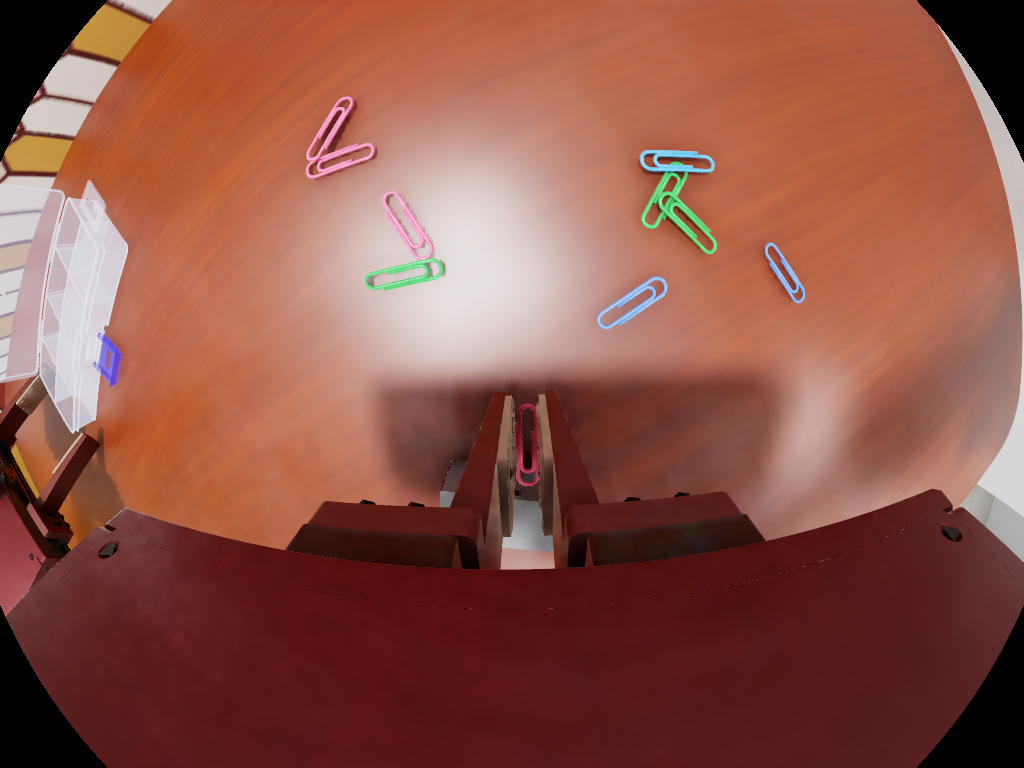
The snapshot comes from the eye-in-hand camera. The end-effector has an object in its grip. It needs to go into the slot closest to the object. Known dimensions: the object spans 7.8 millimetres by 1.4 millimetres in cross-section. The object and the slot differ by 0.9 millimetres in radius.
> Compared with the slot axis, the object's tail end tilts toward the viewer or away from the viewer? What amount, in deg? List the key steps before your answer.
If it were straight, the object would be seen about 59° from end-on
It's seen about 64° from end-on
Its tail end leans 64 - 59 = 5° away from the viewer, so its leading end points toward the viewer
Final answer: 5 degrees away
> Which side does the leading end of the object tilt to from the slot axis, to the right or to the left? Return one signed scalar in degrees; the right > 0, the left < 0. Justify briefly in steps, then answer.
Leading end at (528, 486)
20 mm back along its center line: (526, 429)
If it were straight, that would be at (536, 431)
The difference has a component of 9.8 px to the left
At about 3.21 px/mm, that's 9.8 / 3.21 = 3.1 mm
Its tail end leans asin(3.1 / 20) = 9° that way, so its leading end points to the right
Final answer: 9
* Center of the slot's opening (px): (506, 491)
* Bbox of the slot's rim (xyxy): [491, 488, 520, 495]
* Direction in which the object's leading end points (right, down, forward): [0.04, 0.98, 0.19]
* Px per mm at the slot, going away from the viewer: 1.6
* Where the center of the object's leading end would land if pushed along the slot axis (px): (527, 494)
